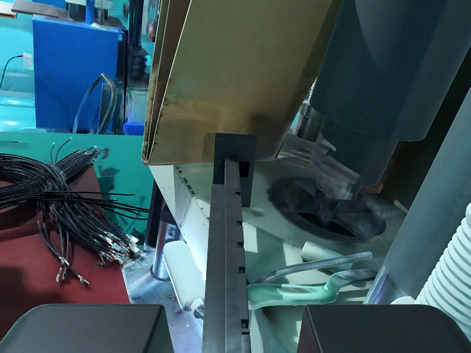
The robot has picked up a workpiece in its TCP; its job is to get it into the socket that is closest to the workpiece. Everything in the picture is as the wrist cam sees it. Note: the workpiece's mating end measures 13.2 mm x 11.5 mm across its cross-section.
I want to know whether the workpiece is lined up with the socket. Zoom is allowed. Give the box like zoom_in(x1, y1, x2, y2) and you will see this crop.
zoom_in(180, 120, 280, 220)
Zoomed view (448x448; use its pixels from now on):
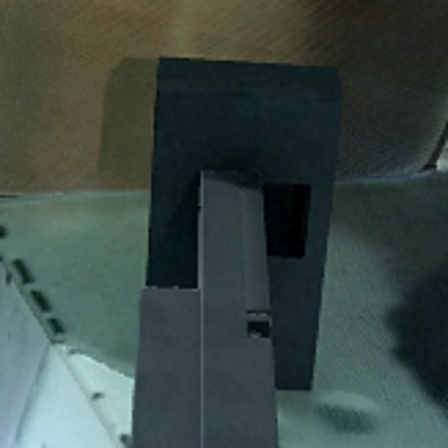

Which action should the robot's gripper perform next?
Tilt the workpiece's tail end 4° towards the camera, pivoting on its leading end. Move the workpiece 8.1 mm right and 7.0 mm away from the camera. Then guide it straight in.

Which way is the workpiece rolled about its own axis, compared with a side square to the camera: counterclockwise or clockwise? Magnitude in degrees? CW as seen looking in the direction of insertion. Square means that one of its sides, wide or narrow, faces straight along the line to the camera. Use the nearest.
4° clockwise

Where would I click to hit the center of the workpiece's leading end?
(229, 200)

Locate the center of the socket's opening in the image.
(271, 220)

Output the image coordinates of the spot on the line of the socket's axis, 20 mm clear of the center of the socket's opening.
(275, 267)

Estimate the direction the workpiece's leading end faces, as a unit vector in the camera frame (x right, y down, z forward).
[-0.02, -0.52, 0.86]

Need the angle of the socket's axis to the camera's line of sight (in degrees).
26

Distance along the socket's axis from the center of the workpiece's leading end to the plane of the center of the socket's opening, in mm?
4.7 mm

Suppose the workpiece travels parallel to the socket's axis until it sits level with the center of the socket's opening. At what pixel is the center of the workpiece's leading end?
(229, 190)

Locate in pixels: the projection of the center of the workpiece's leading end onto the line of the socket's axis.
(272, 230)

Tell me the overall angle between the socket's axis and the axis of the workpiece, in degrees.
4
